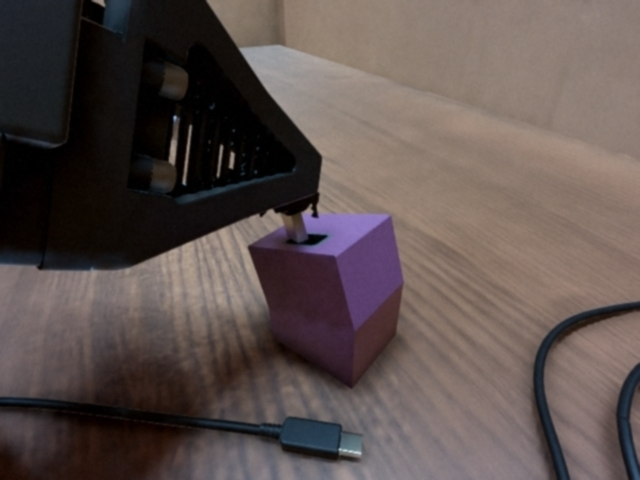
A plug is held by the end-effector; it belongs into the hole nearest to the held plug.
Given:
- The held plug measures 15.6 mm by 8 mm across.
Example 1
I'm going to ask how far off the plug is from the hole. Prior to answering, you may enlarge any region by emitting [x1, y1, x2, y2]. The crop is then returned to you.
[240, 180, 350, 290]
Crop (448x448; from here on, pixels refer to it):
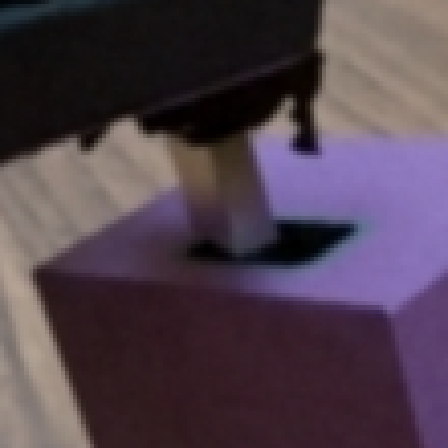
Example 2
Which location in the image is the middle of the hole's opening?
(270, 240)
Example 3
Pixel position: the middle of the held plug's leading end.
(235, 234)
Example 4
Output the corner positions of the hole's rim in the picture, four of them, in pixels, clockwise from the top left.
(176, 256), (241, 216), (368, 224), (303, 268)
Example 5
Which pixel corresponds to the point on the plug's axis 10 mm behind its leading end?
(207, 139)
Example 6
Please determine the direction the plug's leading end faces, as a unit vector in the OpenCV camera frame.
[0.25, 0.91, 0.34]
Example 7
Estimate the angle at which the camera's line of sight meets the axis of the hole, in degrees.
70 degrees
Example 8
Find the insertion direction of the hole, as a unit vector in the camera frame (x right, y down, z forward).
[0.25, 0.91, 0.35]
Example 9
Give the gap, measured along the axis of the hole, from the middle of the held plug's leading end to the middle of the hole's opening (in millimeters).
1.4 mm
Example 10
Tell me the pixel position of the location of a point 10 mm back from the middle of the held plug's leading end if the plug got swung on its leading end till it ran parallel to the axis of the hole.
(207, 139)
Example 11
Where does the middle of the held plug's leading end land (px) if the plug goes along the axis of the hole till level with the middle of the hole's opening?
(238, 247)
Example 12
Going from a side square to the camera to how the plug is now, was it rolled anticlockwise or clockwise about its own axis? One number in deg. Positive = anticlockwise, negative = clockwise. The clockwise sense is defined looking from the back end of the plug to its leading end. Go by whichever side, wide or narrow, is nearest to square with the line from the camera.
18
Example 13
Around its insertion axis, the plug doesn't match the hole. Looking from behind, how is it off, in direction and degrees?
Clockwise by 22°
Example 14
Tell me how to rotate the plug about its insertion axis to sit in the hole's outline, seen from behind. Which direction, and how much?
Counterclockwise, 22 degrees
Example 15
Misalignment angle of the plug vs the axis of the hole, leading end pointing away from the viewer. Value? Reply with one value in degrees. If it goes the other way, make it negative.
0
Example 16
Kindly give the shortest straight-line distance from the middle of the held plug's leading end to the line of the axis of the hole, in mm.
3.2 mm
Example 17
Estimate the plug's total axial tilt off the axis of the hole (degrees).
0 degrees
